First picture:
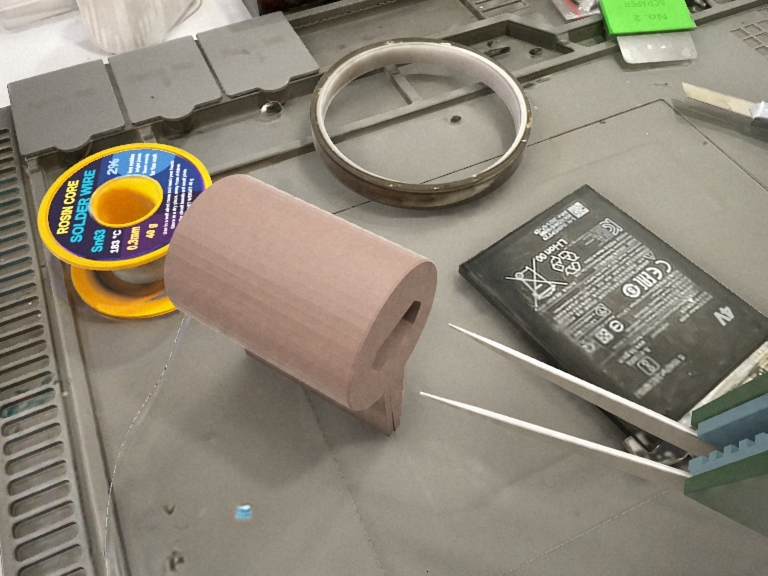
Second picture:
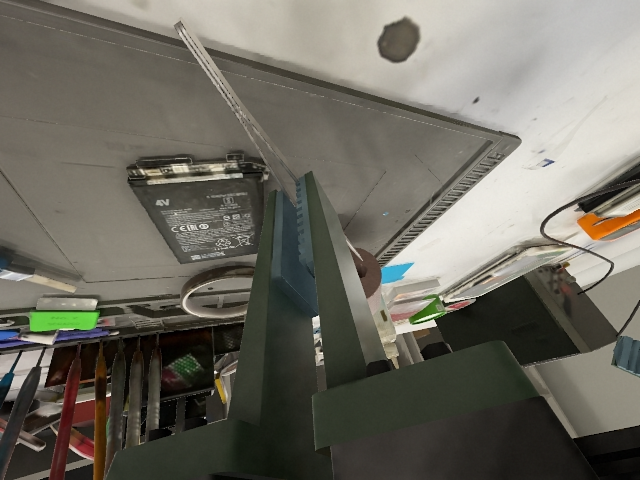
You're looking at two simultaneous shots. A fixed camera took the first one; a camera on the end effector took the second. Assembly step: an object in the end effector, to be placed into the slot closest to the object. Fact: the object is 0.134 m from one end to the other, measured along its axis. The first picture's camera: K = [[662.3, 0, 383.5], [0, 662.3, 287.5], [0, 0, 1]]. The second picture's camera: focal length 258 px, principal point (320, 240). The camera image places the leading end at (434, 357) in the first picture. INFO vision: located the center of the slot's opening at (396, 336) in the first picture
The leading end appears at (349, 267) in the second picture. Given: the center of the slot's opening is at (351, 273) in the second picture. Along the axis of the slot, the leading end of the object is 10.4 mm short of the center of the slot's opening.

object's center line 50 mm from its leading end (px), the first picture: (646, 444)
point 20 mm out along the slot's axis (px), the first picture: (471, 375)
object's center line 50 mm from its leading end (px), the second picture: (319, 223)
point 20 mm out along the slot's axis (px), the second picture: (347, 261)
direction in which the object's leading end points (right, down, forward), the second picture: [0.38, 0.50, 0.78]
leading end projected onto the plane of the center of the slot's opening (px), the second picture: (350, 273)
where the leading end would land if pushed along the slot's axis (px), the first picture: (396, 337)
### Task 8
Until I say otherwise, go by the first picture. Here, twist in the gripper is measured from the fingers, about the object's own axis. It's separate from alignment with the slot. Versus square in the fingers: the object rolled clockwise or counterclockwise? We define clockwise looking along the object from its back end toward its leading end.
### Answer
counterclockwise
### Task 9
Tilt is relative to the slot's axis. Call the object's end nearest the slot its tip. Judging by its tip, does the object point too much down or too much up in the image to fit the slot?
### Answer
down
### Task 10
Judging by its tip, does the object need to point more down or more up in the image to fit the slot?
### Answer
up
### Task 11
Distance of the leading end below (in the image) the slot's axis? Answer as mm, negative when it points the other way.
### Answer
+0.2
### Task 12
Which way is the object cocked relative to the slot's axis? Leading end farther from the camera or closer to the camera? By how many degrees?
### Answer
closer, 10.5°
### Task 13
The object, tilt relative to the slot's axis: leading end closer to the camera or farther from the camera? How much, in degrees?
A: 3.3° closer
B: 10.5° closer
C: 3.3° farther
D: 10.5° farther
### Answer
B
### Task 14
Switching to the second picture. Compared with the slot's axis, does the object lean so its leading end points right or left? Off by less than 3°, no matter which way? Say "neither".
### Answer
right
